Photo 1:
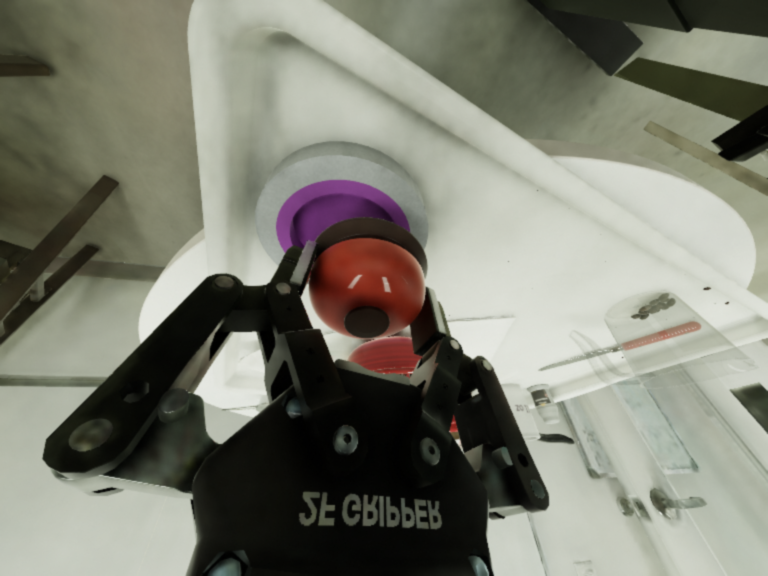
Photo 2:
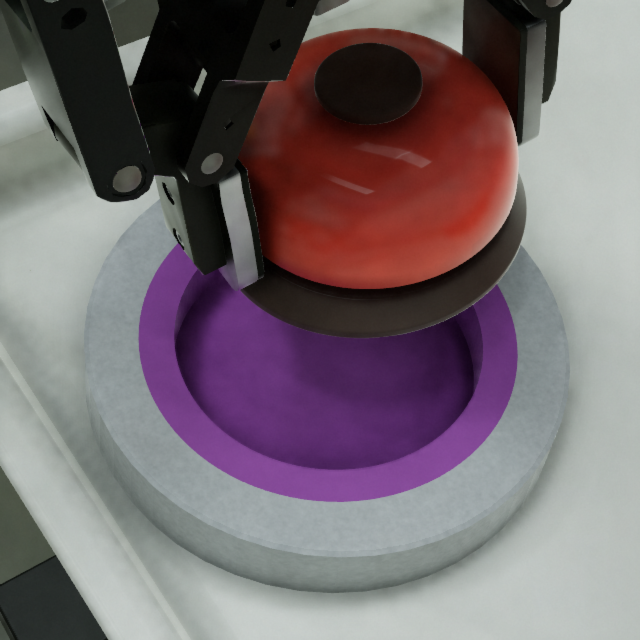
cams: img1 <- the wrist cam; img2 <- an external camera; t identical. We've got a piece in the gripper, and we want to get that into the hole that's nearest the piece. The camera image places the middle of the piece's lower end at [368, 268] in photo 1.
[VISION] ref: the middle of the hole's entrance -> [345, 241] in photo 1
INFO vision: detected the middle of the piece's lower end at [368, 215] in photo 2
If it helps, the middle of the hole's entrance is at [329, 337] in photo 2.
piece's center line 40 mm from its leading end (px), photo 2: [365, 93]
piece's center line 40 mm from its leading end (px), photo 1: [364, 319]
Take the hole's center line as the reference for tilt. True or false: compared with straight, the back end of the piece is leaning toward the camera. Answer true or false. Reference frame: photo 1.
true
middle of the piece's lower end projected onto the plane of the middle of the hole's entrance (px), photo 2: [354, 288]
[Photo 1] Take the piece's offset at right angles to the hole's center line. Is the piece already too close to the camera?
Yes
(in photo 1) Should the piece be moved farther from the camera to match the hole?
Yes
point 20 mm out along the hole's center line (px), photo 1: [344, 262]
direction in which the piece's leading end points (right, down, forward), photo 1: [0.00, -0.70, 0.72]
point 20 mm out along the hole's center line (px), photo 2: [338, 287]
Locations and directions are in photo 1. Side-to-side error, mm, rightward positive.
15.5 mm
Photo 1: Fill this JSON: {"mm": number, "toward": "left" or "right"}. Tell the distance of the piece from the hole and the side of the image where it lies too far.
{"mm": 15.5, "toward": "right"}
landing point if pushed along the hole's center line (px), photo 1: [368, 238]
